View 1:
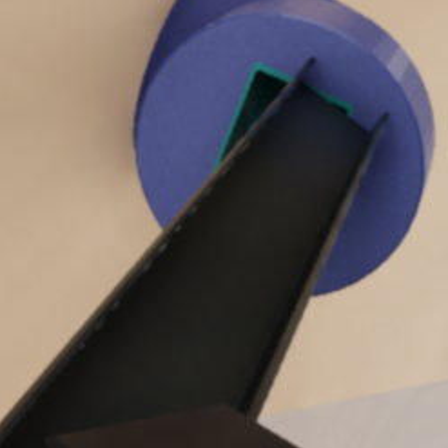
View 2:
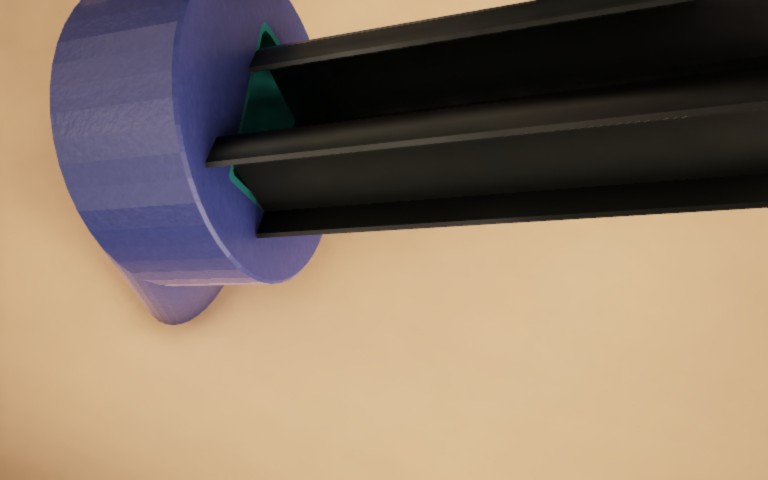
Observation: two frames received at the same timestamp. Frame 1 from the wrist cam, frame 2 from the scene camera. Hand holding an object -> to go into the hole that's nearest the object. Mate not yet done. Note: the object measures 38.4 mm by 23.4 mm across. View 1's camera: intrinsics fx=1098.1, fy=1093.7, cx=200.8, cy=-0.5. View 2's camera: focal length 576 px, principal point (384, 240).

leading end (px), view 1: (306, 143)
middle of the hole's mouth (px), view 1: (273, 158)
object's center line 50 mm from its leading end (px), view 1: (260, 214)
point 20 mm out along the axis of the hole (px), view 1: (253, 184)
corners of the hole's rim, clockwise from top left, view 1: (257, 68), (348, 110), (289, 247), (202, 205)
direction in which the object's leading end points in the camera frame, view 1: [0.28, -0.17, 0.95]
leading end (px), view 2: (258, 140)
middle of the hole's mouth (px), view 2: (274, 127)
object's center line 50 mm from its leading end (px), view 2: (483, 113)
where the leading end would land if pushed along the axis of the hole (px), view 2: (257, 140)
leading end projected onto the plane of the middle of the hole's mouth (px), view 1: (306, 142)

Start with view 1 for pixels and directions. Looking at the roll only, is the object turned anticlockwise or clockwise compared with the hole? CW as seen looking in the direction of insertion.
clockwise

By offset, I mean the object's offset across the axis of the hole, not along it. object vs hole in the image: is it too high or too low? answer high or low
high

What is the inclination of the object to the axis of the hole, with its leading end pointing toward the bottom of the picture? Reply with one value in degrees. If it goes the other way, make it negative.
0

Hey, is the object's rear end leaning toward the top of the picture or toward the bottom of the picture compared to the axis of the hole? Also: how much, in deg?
0 degrees

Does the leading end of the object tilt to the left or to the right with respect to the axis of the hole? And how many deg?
left, 1 degree

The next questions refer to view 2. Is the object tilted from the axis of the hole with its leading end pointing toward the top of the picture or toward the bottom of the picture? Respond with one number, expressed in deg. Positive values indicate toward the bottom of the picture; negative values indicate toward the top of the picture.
1
